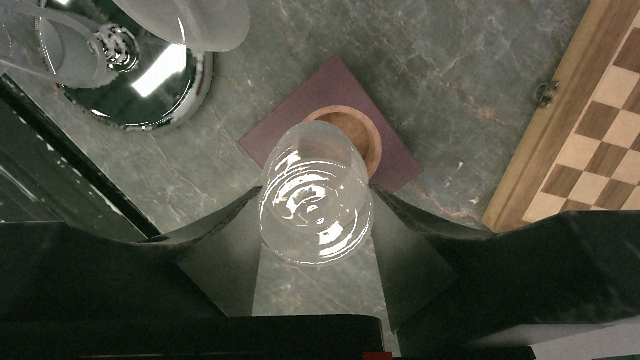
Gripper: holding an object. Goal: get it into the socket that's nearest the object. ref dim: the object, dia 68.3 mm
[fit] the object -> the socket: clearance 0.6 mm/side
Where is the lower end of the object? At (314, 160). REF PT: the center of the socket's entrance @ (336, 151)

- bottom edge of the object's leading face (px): (315, 196)
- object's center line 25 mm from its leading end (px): (315, 167)
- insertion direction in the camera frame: [0.00, -0.33, 0.94]
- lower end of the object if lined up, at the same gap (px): (337, 154)
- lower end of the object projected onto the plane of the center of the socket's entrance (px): (315, 156)
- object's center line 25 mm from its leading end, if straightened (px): (314, 168)
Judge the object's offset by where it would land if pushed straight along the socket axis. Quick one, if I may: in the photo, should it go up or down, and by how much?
Up, 4.6 mm
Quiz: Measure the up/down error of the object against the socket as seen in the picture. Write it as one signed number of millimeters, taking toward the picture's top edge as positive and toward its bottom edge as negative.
-4.6 mm
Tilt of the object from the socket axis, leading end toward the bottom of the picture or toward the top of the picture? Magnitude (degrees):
1 deg down
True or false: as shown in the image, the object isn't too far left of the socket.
False
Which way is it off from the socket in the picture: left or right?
Left
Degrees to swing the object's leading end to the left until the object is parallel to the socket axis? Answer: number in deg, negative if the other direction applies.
-1
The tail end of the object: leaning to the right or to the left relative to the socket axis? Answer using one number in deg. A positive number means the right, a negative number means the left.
1
